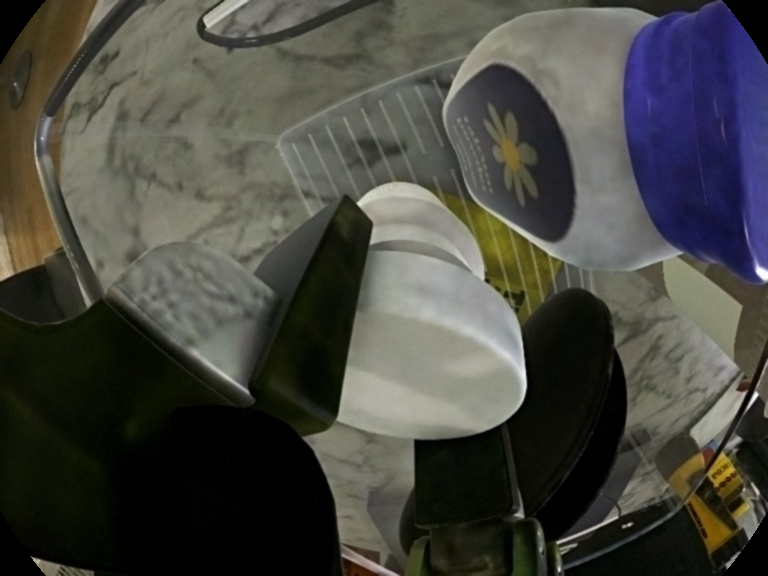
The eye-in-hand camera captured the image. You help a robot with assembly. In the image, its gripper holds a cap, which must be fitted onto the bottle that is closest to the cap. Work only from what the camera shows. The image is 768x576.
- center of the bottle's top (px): [401, 325]
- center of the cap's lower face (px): [400, 345]
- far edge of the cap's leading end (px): [405, 397]
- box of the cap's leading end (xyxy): [288, 249, 521, 398]
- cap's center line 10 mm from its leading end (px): [390, 390]
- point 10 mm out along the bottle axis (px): [401, 350]
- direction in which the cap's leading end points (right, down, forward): [0.20, -0.69, 0.70]
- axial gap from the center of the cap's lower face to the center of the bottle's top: 11.0 mm
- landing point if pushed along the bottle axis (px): [400, 318]
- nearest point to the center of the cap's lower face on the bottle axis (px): [401, 353]

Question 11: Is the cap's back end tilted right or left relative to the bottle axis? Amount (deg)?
left, 10°

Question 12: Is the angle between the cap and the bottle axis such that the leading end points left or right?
right

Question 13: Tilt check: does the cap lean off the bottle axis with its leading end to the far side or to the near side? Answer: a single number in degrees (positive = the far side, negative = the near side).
-20

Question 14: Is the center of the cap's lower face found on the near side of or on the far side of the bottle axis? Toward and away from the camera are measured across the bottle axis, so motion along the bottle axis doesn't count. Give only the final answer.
near side

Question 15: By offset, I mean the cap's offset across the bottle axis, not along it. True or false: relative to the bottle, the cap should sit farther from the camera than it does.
True
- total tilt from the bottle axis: 22°
